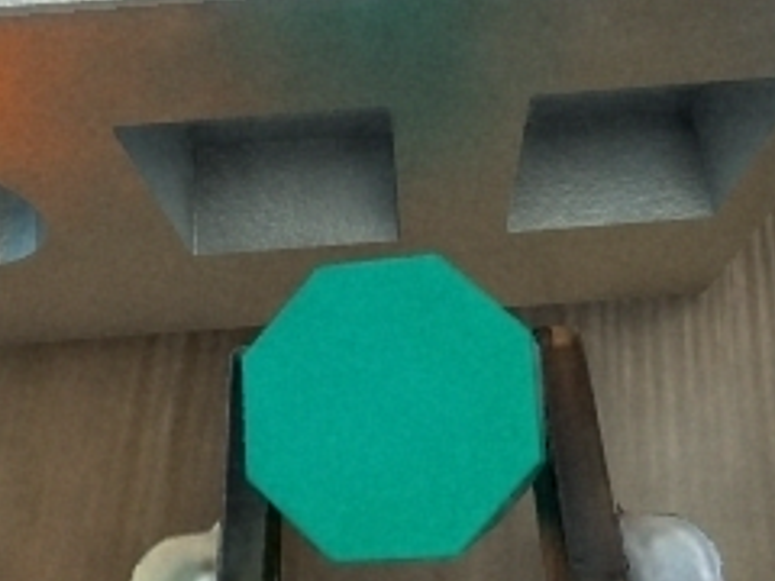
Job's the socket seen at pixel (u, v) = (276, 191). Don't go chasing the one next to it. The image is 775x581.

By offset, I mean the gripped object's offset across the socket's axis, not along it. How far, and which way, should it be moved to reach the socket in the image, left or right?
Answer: 19 mm left
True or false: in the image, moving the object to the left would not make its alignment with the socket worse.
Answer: True
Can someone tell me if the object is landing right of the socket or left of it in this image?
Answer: It's landing right of it.
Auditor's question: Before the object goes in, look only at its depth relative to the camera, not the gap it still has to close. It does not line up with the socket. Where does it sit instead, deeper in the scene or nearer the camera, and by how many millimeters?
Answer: Nearer the camera, 4 mm
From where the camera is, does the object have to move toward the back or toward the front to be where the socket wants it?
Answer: back
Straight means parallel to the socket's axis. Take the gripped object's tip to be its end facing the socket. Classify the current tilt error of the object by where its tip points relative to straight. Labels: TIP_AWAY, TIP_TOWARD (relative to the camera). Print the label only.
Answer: TIP_TOWARD
